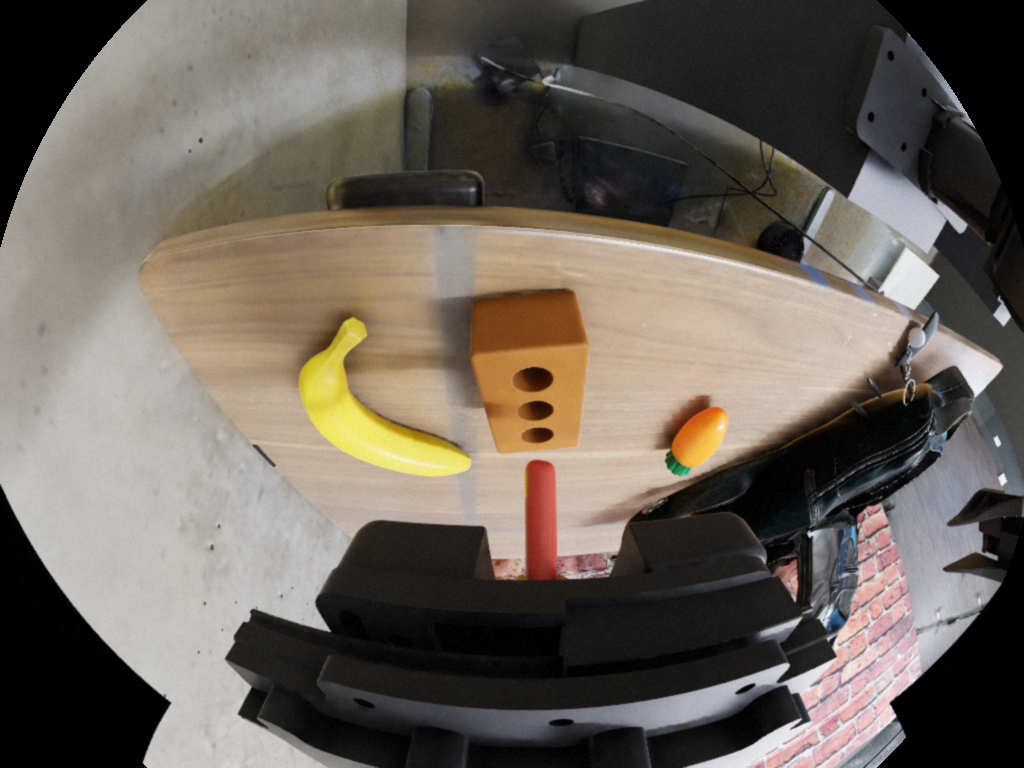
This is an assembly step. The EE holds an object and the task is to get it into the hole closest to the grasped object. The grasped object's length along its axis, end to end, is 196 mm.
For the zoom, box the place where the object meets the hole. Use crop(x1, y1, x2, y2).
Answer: crop(380, 290, 670, 580)
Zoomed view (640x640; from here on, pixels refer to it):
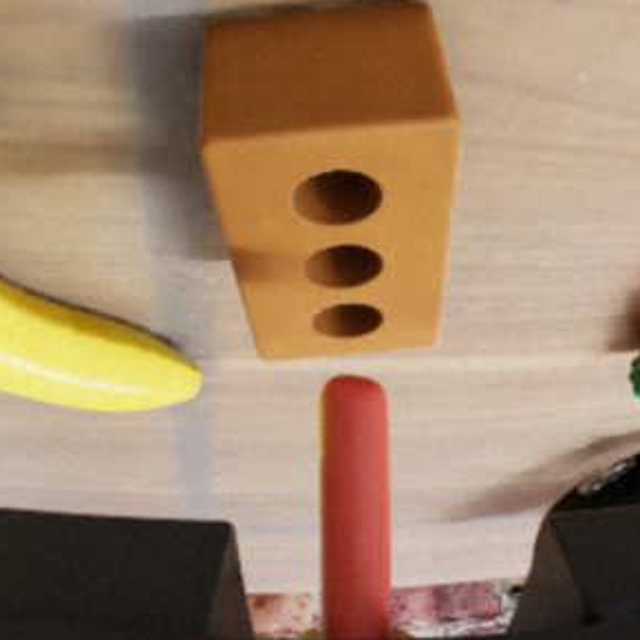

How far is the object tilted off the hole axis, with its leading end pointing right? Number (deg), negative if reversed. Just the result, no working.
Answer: 8

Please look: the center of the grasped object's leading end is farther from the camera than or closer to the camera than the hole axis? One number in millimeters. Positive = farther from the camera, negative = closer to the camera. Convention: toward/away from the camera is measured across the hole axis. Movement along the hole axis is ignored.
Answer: -4.4

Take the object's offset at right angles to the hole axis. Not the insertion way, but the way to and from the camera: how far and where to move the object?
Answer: 4.4 mm farther from the camera

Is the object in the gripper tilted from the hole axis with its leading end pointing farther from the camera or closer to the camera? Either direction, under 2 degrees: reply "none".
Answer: none
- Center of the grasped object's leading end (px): (352, 380)
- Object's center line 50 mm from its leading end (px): (336, 603)

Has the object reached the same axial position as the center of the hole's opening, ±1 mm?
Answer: No
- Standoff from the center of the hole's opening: 33.0 mm
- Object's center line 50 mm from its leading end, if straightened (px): (371, 603)
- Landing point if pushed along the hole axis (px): (341, 257)
